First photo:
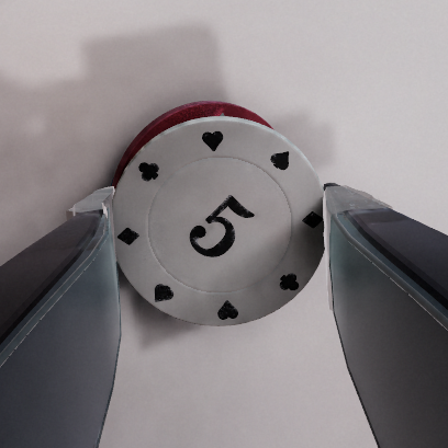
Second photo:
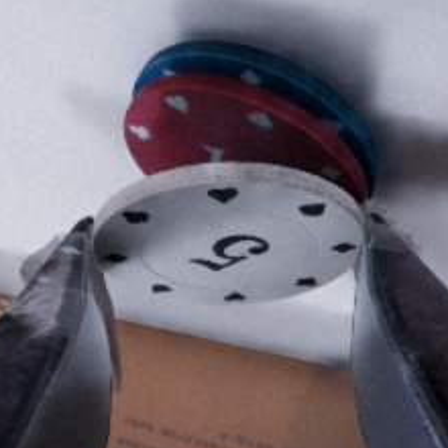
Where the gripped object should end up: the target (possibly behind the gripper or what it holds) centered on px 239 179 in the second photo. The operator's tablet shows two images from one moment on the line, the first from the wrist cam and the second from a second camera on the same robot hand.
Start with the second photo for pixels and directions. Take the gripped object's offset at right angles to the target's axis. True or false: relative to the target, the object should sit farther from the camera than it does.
True
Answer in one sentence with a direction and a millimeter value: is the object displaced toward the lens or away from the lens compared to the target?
It is displaced 1 mm toward the lens.
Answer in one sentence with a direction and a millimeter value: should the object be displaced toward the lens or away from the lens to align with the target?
It should be displaced 1 mm away from the lens.
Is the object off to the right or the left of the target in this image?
The right
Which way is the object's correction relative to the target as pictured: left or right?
Left
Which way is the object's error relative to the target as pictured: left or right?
Right
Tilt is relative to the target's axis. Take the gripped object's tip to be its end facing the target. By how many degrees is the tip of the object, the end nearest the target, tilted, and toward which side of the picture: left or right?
22.9° to the left
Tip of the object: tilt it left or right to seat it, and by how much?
Right by 22.9°
